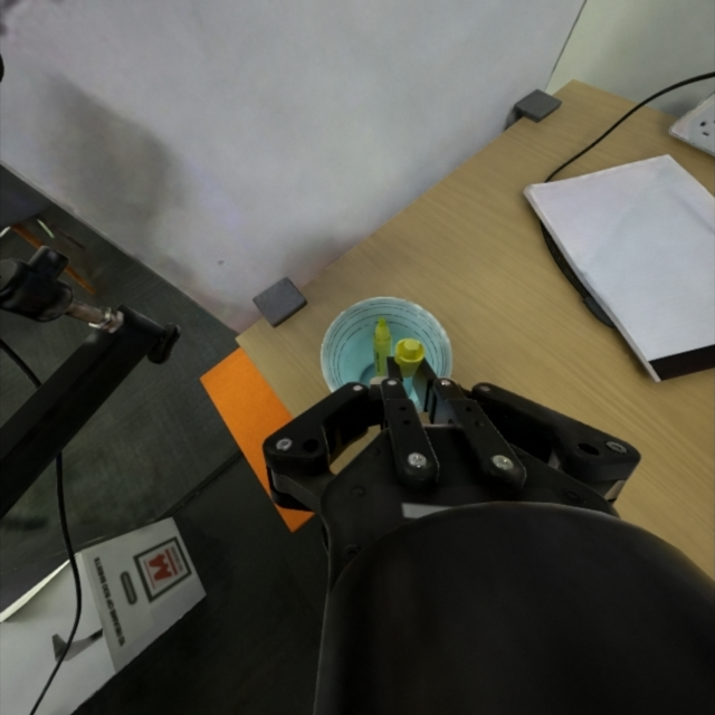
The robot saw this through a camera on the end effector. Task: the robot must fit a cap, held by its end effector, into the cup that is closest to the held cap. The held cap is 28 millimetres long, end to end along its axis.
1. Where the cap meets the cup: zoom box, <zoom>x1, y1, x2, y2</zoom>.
<zoom>230, 220, 520, 510</zoom>
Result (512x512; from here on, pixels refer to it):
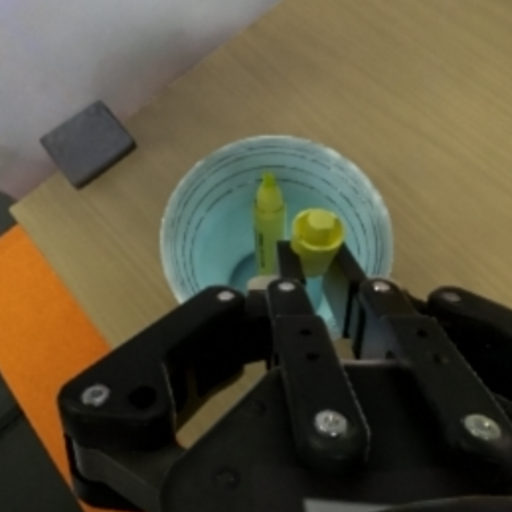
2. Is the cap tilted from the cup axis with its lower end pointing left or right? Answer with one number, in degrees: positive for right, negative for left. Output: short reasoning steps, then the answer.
Lower end at (309, 261)
20 mm back along its center line: (317, 232)
If it were straight, that would be at (314, 246)
The difference has a component of 2.1 px right
At about 2.88 px/mm, that's 2.1 / 2.88 = 0.7 mm
Its upper end leans asin(0.7 / 20) = 2° that way, so its lower end points left
Final answer: -2
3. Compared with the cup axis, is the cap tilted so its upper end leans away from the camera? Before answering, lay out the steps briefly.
Lower end at (309, 261)
20 mm back along its center line: (317, 232)
If it were straight, that would be at (314, 246)
The difference has a component of 14.9 px away from the camera
At about 2.65 px/mm, that's 14.9 / 2.65 = 5.6 mm
Its upper end leans asin(5.6 / 20) = 16° that way, so its lower end points toward the camera
Final answer: yes
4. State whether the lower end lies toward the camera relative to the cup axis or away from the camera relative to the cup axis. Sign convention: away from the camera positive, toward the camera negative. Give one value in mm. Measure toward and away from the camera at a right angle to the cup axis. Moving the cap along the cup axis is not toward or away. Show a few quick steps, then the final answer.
Lower end at (309, 261), cup at (272, 234)
Gap along the axis ≈ 3.3 mm
Pushed straight in, it lands at (308, 264)
Its miss has a component of 24.4 px toward the camera
Scale that way ≈ 2.32 px/mm
Offset = 24.4 / 2.32 = 10.5 mm
Final answer: -10.5
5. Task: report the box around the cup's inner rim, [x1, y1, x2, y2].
[166, 140, 386, 345]
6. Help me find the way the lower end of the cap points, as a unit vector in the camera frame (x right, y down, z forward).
[0.01, 0.56, 0.83]
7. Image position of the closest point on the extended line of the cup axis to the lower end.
(273, 232)
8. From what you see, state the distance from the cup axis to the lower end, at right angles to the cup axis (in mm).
19.1 mm
